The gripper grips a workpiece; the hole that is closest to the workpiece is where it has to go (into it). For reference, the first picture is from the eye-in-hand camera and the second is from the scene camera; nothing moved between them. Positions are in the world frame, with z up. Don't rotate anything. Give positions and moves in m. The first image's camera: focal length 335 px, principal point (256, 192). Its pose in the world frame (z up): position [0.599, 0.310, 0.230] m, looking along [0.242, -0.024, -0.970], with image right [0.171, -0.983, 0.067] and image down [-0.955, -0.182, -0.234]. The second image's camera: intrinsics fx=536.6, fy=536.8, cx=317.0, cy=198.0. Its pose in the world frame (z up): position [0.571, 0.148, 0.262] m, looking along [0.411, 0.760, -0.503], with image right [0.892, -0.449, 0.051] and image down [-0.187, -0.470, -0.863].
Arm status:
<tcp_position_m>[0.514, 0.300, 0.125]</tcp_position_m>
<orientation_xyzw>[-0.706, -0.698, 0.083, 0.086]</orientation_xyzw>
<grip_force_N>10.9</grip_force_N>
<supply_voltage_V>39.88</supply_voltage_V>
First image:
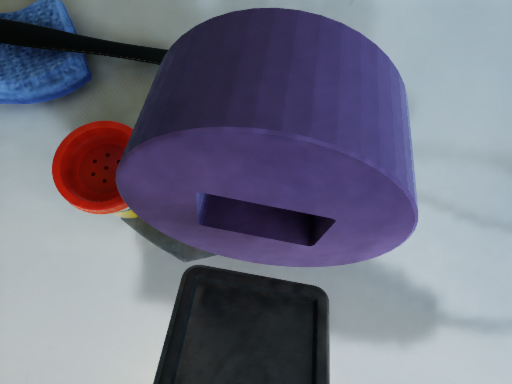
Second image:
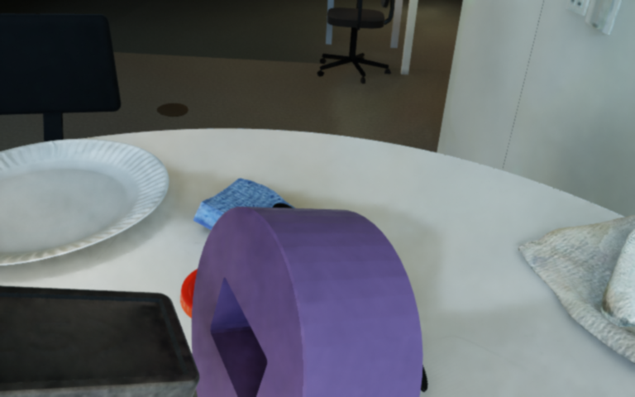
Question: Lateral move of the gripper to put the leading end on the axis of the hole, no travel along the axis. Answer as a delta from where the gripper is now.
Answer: [0.001, 0.001, 0.005]

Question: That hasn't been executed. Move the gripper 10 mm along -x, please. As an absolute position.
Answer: [0.504, 0.300, 0.125]
